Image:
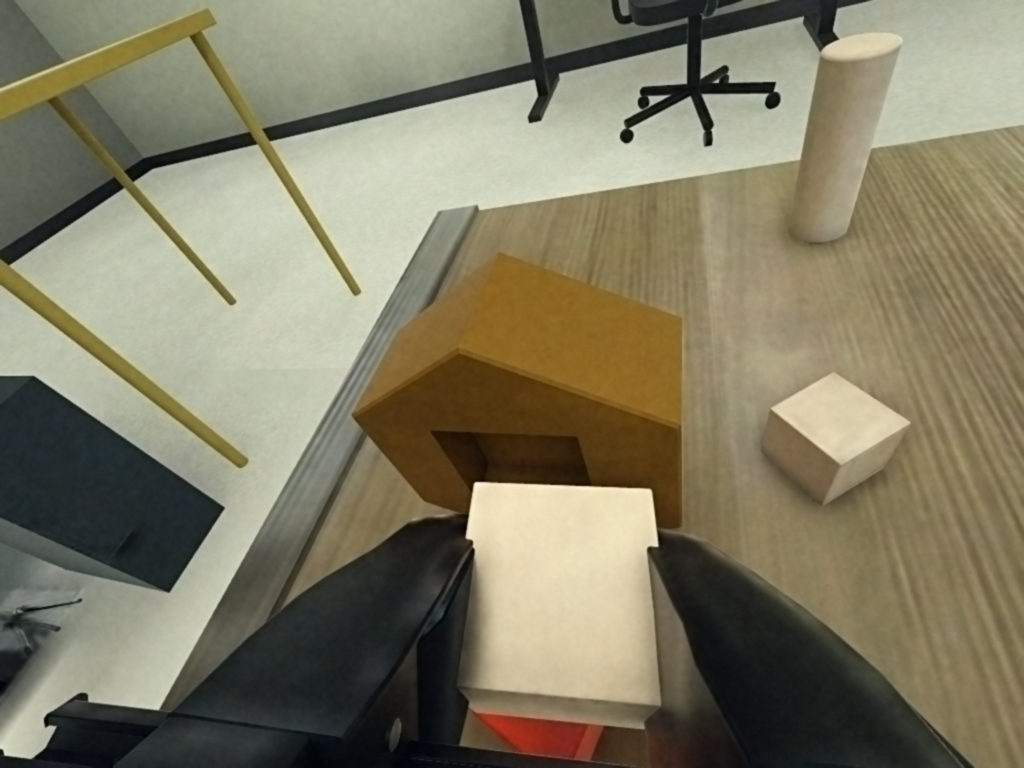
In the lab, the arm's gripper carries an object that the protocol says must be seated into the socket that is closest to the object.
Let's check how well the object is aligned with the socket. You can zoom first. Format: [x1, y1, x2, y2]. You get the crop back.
[330, 158, 940, 768]
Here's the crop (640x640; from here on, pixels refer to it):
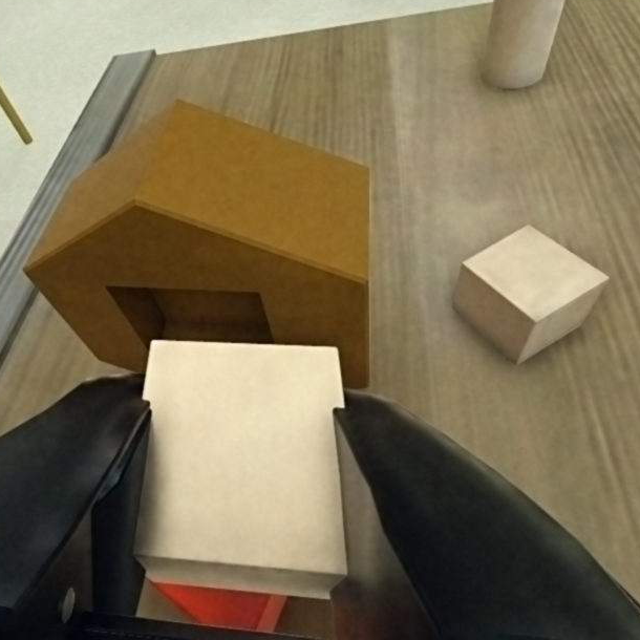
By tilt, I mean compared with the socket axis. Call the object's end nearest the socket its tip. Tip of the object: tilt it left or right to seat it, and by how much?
Right by 8°
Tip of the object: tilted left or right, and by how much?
Left by 8°
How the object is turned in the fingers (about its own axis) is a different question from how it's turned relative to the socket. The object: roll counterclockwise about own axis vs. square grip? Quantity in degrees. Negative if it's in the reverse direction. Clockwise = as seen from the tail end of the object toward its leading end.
0
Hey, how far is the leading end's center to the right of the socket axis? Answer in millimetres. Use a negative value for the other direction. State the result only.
+10.3
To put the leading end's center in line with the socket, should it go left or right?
left
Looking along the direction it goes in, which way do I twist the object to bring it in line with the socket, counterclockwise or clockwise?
Twist it 11° counterclockwise.
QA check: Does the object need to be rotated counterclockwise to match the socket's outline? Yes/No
Yes
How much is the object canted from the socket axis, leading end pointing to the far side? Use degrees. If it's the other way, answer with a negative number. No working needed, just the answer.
+2
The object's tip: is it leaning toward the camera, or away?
away
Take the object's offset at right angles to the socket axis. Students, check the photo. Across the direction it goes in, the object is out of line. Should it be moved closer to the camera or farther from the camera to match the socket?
Farther
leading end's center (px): [242, 382]
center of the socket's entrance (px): [198, 331]
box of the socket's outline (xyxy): [104, 285, 282, 372]
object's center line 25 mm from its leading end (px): [239, 550]
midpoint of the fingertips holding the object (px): [241, 447]
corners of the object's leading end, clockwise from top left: [150, 338], [338, 345], [316, 417], [171, 409]
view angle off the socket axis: 63°
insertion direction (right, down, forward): [0.23, -0.76, 0.61]
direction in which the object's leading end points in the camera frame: [0.09, -0.76, 0.65]
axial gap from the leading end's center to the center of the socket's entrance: 13.6 mm
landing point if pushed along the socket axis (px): [254, 315]
